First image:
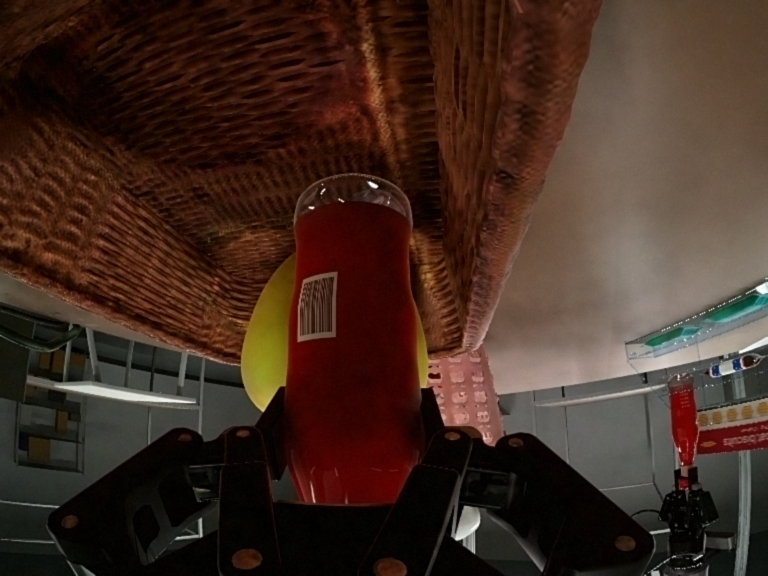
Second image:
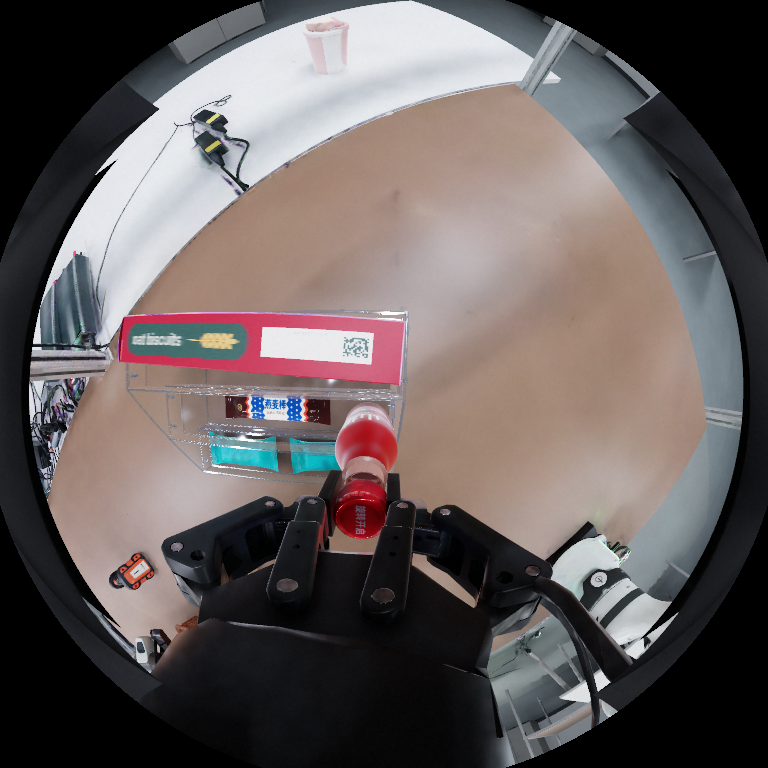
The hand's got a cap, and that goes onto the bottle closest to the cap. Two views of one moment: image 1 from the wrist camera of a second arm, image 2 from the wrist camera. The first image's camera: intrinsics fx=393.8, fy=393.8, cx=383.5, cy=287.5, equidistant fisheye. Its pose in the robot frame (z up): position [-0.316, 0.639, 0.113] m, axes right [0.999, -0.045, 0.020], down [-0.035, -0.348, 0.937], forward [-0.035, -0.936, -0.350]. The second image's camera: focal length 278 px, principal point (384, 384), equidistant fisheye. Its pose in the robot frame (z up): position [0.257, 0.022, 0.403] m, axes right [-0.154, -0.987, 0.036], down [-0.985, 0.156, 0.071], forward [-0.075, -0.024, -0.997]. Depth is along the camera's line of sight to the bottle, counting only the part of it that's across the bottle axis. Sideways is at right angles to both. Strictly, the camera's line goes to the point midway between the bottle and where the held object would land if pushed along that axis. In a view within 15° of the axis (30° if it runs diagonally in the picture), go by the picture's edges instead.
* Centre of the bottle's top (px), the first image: (687, 474)
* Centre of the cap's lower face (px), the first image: (686, 477)
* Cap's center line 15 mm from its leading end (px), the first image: (686, 485)
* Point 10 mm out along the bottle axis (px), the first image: (687, 480)
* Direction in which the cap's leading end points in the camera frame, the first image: [0.02, -0.92, 0.38]
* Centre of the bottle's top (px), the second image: (363, 490)
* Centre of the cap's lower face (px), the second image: (362, 500)
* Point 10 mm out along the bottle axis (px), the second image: (363, 498)
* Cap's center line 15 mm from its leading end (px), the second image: (361, 515)
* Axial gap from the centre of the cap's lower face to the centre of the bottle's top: 4.8 mm
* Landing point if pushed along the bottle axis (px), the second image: (363, 497)
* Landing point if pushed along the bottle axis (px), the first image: (685, 475)
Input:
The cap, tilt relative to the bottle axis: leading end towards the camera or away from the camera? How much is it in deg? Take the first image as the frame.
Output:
Away, 3°
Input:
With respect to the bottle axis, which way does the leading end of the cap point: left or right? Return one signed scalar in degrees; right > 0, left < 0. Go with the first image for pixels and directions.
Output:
0
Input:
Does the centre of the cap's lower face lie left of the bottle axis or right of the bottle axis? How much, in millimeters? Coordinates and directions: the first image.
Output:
Left, 2.5 mm
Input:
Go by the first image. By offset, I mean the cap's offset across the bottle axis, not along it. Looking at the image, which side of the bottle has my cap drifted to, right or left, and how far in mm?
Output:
Left, 2.5 mm
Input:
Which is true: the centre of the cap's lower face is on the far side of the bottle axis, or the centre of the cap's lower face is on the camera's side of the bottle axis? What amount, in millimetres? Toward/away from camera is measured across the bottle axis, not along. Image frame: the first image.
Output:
Camera's side, 3.6 mm
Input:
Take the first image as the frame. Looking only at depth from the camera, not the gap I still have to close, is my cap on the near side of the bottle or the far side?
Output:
It's on the near side.
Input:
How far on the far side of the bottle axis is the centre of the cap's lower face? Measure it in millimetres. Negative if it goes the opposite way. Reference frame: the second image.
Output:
4.4
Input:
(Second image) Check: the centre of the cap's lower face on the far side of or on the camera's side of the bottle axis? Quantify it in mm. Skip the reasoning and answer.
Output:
Far side, 4.4 mm
